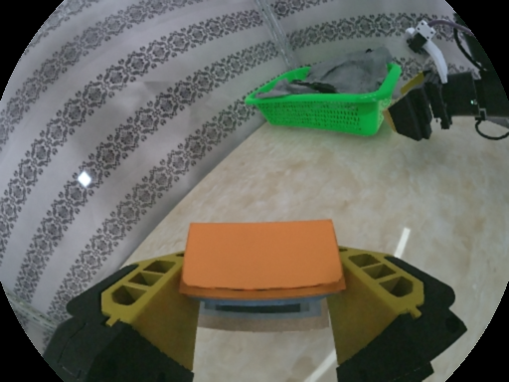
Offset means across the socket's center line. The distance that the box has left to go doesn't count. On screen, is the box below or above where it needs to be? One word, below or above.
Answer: above

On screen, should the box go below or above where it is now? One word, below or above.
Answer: below

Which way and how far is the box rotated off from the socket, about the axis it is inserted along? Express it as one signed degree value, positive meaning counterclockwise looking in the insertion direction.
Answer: +2.1°

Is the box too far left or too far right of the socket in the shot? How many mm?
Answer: Right, 3.2 mm

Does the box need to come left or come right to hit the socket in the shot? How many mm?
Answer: Left, 3.2 mm

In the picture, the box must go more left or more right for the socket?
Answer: More left
